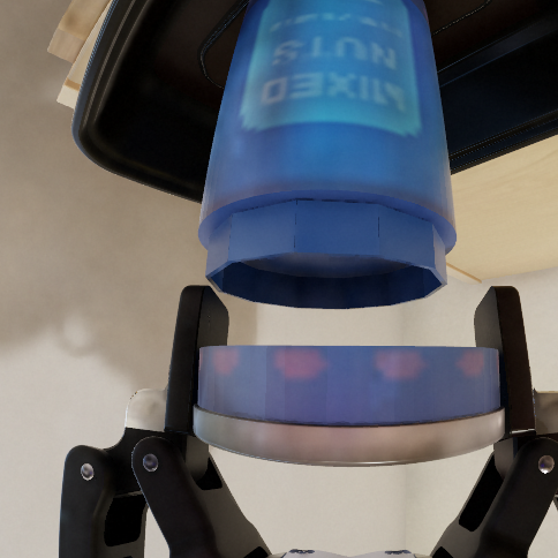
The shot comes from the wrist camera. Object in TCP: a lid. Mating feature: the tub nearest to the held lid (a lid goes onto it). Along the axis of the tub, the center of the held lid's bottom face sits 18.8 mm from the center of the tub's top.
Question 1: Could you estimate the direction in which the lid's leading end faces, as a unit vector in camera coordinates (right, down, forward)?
[0.00, -0.95, 0.30]
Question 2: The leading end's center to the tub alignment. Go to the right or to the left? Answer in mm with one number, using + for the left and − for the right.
6
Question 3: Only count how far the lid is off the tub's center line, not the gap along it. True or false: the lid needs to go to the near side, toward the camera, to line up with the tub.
False
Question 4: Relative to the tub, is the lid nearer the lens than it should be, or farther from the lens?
Nearer
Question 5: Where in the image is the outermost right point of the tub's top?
[442, 290]
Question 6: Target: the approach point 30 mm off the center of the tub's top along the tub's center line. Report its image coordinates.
[326, 399]
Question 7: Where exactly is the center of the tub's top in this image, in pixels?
[326, 289]
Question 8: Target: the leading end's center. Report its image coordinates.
[349, 356]
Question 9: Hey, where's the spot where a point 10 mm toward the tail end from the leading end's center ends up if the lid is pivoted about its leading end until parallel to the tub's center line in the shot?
[349, 396]
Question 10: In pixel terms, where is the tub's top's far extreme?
[328, 309]
